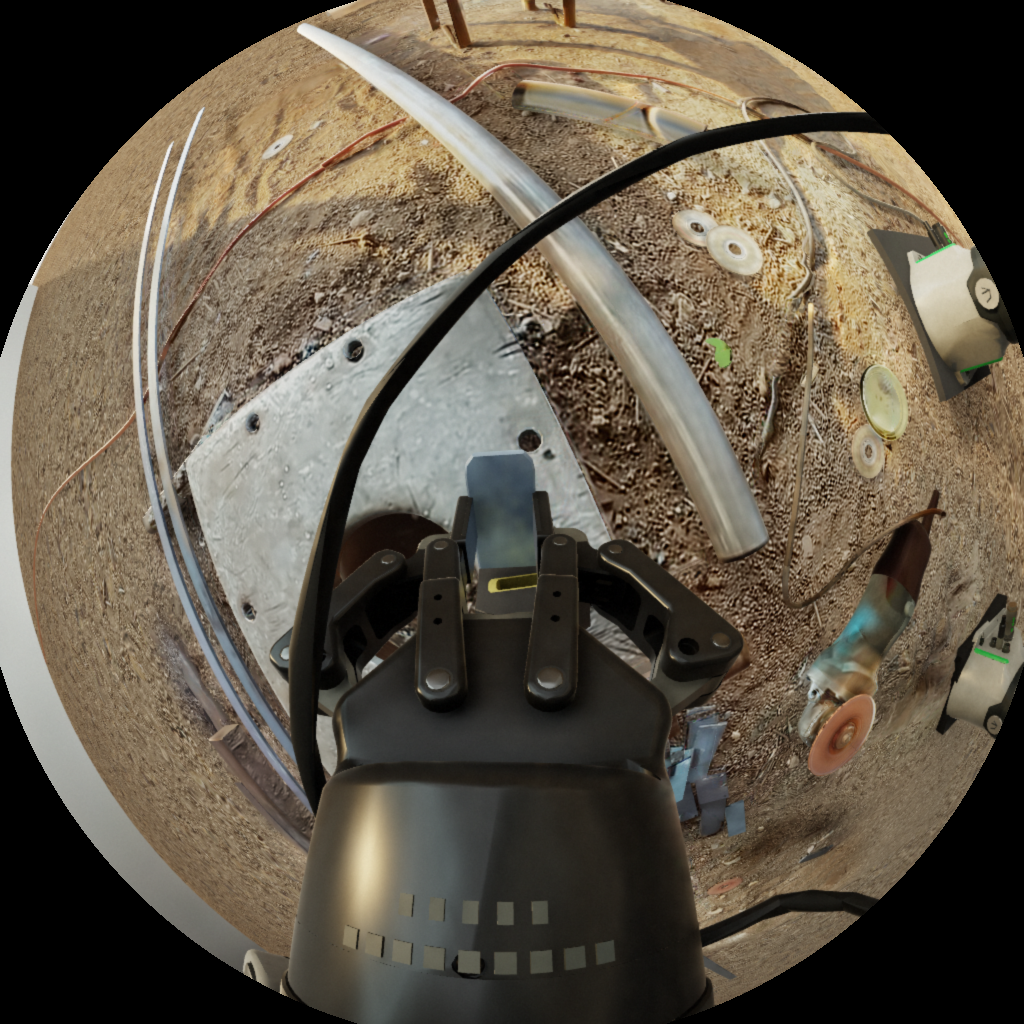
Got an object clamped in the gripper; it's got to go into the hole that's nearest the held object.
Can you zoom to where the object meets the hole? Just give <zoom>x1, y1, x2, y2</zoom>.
<zoom>360, 380, 610, 630</zoom>
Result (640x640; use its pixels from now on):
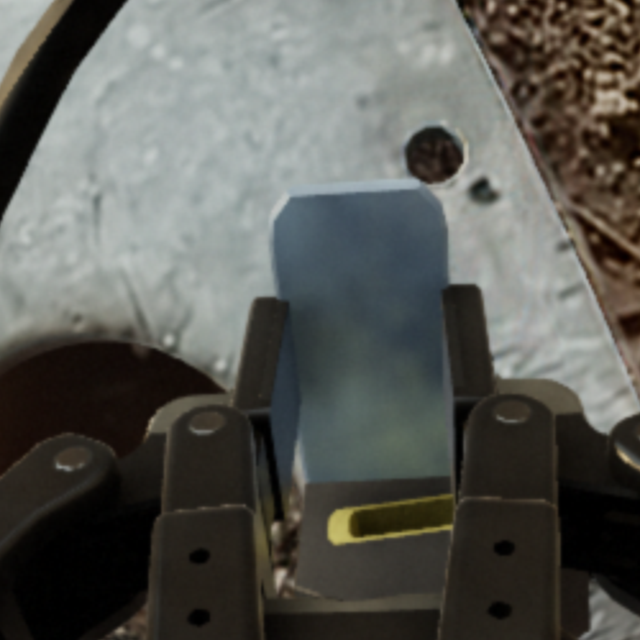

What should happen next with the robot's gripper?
Tilt the object's back end 6° left and 6° farther from the camera, pivoting on its leading end. Move the object 9.2 mm right and 9.2 mm closer to the camera. Then slide it straight in.
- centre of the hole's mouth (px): (434, 513)
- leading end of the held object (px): (378, 472)
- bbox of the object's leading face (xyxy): [305, 462, 453, 482]
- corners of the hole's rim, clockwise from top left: (349, 511), (519, 487), (524, 514), (348, 539)
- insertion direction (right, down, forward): [0.17, 0.85, 0.49]
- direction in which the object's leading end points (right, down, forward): [0.06, 0.82, 0.58]
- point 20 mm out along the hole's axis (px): (419, 432)
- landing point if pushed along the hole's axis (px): (383, 494)
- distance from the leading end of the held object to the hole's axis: 13.0 mm
